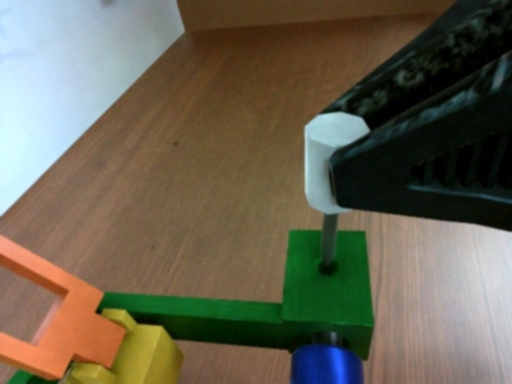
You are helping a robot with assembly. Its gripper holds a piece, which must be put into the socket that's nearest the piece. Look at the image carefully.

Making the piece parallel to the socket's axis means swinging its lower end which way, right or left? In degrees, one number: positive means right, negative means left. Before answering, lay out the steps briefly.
Lower end at (327, 263)
50 mm back along its center line: (335, 141)
If it were straight, that would be at (324, 145)
The difference has a component of 11.9 px right
At about 4.24 px/mm, that's 11.9 / 4.24 = 2.8 mm
Its back end leans asin(2.8 / 50) = 3° that way, so its lower end points left
Answer: 3

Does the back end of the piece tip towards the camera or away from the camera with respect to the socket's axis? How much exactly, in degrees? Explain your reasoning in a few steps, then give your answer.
If it were straight, the piece would be seen about 34° from end-on
It's seen about 36° from end-on
Its back end leans 36 - 34 = 2° away from the camera, so its lower end points towards the camera
Answer: away, 2°

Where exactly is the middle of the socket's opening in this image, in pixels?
(326, 265)

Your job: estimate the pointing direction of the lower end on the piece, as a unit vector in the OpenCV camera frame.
[0.10, 0.73, 0.68]

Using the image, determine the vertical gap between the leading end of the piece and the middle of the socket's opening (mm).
1.2 mm

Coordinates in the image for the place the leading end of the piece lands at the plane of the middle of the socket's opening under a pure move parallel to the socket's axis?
(327, 265)

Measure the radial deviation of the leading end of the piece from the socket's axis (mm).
0.3 mm
